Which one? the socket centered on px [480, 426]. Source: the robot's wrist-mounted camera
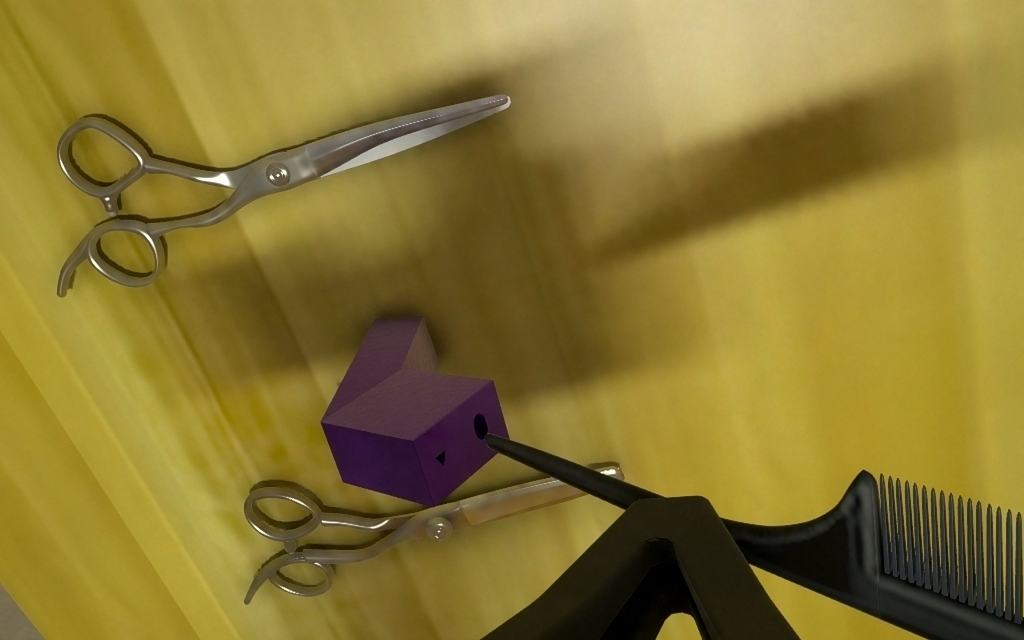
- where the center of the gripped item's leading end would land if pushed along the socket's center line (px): (460, 434)
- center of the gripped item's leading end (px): (486, 439)

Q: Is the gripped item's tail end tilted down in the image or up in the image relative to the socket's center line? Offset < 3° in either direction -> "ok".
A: down

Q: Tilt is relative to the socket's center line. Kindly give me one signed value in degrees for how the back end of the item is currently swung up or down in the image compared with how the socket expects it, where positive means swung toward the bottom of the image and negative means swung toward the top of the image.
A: +7.4°
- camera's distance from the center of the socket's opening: 21.7 cm
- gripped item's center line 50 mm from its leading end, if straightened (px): (661, 472)
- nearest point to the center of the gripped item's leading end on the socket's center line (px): (507, 431)

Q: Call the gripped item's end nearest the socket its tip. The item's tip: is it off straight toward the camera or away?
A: Away, by 7.1°.

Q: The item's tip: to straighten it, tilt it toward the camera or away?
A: Toward, by 7.1°.

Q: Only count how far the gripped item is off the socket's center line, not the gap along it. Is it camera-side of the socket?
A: Yes.

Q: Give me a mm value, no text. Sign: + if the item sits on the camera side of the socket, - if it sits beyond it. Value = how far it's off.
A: 7
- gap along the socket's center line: 9 mm
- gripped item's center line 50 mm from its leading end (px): (638, 500)
